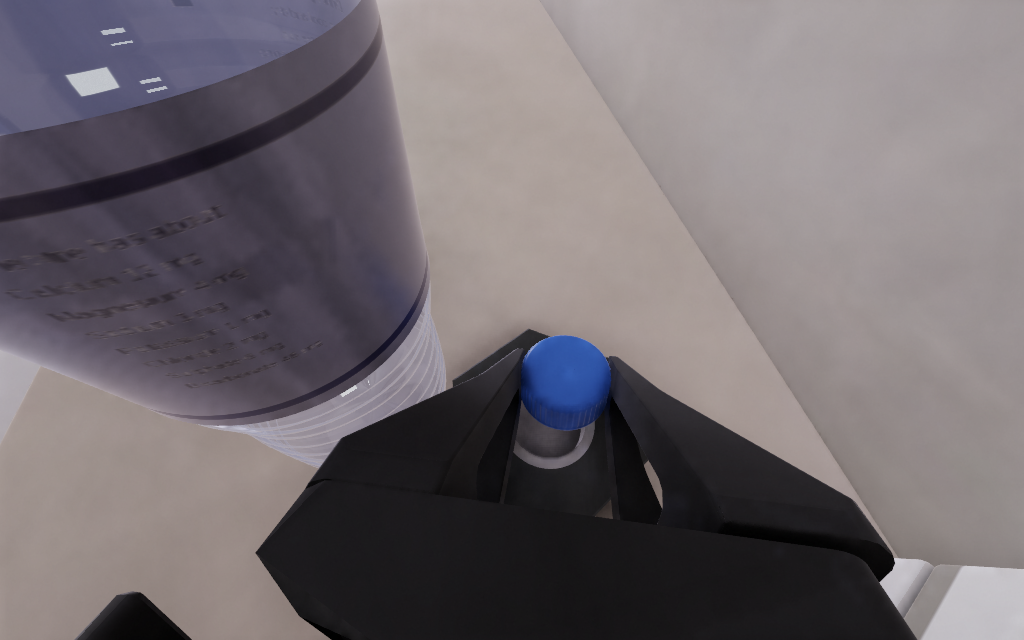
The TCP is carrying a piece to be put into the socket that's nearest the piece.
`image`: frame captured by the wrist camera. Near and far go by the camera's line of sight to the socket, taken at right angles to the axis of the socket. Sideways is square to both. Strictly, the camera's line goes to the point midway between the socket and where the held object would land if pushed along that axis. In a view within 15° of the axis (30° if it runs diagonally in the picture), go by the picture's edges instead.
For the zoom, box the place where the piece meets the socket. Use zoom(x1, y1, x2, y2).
zoom(450, 310, 660, 520)
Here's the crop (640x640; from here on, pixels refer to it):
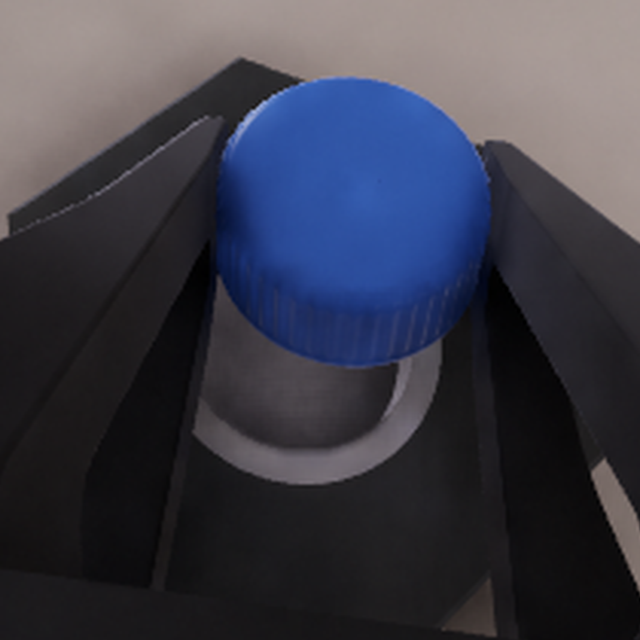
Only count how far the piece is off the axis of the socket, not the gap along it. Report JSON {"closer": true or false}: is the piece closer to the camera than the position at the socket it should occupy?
{"closer": false}
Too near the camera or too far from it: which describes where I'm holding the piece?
Too far from it.
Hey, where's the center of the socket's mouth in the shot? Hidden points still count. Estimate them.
(296, 327)
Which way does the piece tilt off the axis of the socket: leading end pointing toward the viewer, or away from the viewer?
Toward
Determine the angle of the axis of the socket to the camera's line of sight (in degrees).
19 deg
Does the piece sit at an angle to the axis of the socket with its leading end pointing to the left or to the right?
Right
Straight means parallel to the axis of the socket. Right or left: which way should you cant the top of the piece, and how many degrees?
Right, 10 degrees
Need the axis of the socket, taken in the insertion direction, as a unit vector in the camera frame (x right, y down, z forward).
[-0.07, 0.52, 0.85]
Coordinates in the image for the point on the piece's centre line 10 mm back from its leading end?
(351, 195)
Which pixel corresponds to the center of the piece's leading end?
(345, 241)
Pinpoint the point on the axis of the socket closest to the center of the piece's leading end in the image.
(327, 270)
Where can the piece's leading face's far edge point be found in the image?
(399, 144)
